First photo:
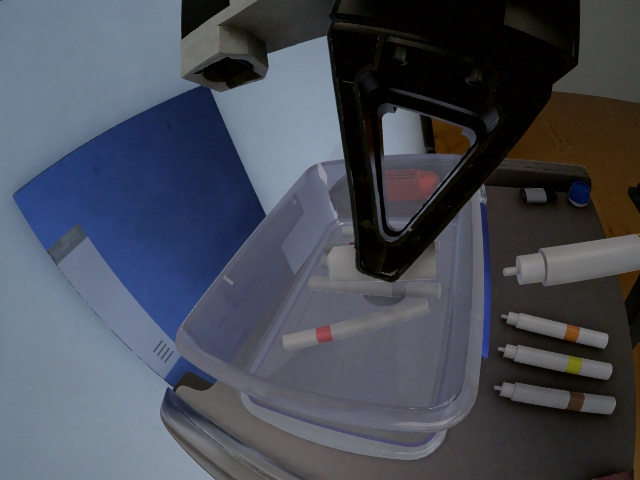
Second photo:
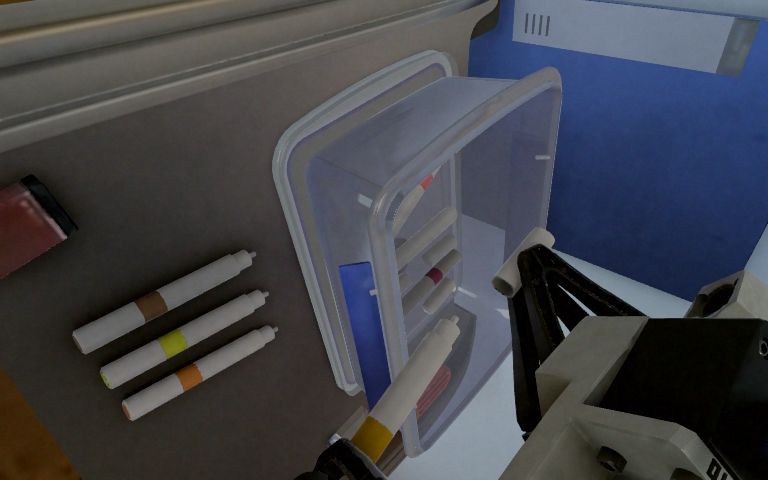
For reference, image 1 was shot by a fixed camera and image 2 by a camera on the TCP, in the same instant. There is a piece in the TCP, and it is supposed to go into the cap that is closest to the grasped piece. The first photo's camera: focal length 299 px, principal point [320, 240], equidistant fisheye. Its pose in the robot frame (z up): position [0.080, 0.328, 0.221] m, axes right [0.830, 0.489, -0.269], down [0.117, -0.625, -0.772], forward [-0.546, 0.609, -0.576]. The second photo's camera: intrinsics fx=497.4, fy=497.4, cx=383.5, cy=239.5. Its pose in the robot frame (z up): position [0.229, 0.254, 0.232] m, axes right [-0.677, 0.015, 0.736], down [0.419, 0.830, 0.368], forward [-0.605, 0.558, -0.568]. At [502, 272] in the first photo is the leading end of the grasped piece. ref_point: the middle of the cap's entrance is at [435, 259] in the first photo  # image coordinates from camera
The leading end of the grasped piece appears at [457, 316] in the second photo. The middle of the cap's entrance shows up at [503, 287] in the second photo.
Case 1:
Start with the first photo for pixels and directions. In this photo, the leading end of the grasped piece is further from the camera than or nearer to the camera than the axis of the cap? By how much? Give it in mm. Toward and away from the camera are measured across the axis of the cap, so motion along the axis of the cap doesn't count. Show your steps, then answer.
The first photo: leading end at [502, 272], cap at [435, 259]
The second photo: leading end at [457, 316], cap at [503, 287]
Let g be the gap along the axis, d the offset away from the first photo's camera, and s the offset downward in the first photo
s ≈ 6.2 mm
In the first photo it looks 25.1 mm out along the axis: 1.0 g - 0.03 d = 25.1
In the second photo it looks 23.2 mm out along the axis: 0.87 g + 0.46 d - 0.18 s = 23.2
Solving: g = 25.3 mm, d = 5.1 mm
Answer: Further, 5.1 mm
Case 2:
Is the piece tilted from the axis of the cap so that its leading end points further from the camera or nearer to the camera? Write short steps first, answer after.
Leading end at [502, 272]
50 mm back along its center line: [618, 255]
If it were straight, that would be at [612, 261]
The difference has a component of 6.7 px nearer to the camera
At about 1.33 px/mm, that's 6.7 / 1.33 = 5.0 mm
Its rear end leans asin(5.0 / 50) = 6° that way, so its leading end points further from the camera
Answer: Further
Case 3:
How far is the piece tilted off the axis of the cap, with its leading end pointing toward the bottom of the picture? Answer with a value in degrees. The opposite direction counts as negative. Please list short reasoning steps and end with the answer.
Leading end at [502, 272]
50 mm back along its center line: [618, 255]
If it were straight, that would be at [612, 261]
The difference has a component of 5.8 px toward the top of the picture
At about 2.66 px/mm, that's 5.8 / 2.66 = 2.2 mm
Its rear end leans asin(2.2 / 50) = 3° that way, so its leading end points toward the bottom of the picture
Answer: 3
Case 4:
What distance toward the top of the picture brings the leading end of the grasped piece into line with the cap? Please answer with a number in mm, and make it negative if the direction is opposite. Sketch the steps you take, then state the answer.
Leading end at [502, 272], cap at [435, 259]
Gap along the axis ≈ 25.2 mm
Pushed straight in, it lands at [435, 276]
Its miss has a component of 17.8 px toward the bottom of the picture
Scale that way ≈ 2.86 px/mm
Offset = 17.8 / 2.86 = 6.2 mm
Answer: 6.2
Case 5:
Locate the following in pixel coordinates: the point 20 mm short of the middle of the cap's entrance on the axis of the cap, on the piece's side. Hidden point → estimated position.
[491, 255]
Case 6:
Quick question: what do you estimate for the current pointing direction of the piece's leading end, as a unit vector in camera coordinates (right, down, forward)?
[-0.89, 0.12, 0.43]
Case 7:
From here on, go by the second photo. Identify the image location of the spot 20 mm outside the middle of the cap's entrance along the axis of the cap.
[478, 317]
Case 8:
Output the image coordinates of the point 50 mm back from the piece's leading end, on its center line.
[394, 406]
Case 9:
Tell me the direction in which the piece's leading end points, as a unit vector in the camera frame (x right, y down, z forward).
[0.58, -0.65, 0.50]
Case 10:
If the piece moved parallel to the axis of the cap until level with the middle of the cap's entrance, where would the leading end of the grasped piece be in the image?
[488, 278]
